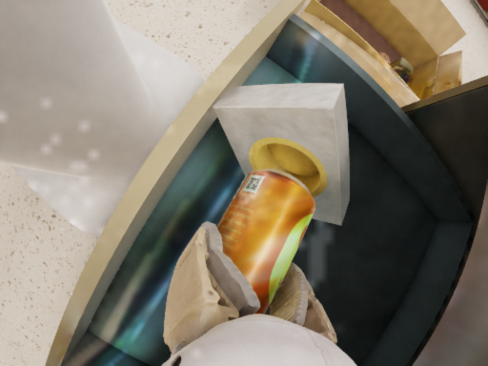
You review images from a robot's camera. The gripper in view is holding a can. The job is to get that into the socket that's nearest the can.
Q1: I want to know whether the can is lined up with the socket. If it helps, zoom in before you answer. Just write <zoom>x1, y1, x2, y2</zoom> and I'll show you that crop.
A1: <zoom>160, 60, 380, 280</zoom>
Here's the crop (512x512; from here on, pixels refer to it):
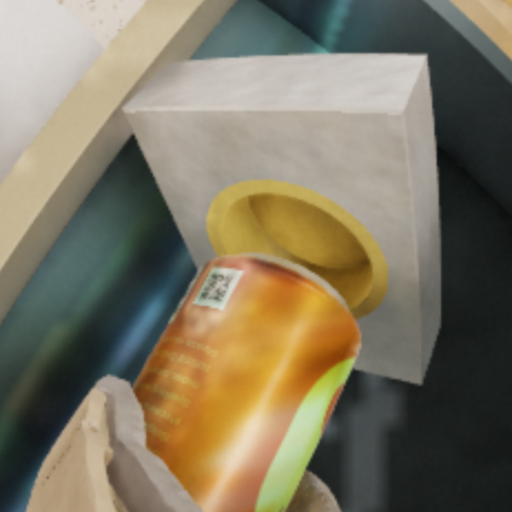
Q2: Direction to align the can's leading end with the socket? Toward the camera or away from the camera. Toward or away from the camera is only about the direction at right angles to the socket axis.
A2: Away
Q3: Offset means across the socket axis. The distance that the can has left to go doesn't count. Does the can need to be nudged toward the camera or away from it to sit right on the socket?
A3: Away from it
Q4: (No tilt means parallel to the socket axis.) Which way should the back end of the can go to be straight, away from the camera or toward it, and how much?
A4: Toward the camera, 11 degrees.
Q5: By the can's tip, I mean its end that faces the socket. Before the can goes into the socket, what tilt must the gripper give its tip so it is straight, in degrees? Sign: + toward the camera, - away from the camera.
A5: -11°
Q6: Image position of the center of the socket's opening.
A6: x=293, y=258
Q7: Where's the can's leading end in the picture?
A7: x=288, y=290
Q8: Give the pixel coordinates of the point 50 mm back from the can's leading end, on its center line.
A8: x=228, y=410
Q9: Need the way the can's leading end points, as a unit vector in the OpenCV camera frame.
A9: [0.47, -0.82, 0.32]
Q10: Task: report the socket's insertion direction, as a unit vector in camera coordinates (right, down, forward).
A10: [0.48, -0.73, 0.49]
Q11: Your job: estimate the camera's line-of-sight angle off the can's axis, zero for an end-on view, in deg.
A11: 67°
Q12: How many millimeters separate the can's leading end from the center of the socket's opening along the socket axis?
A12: 20 mm
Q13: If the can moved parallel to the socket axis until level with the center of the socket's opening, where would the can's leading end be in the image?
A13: x=308, y=253
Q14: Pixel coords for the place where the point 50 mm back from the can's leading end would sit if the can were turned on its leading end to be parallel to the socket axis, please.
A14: x=227, y=401
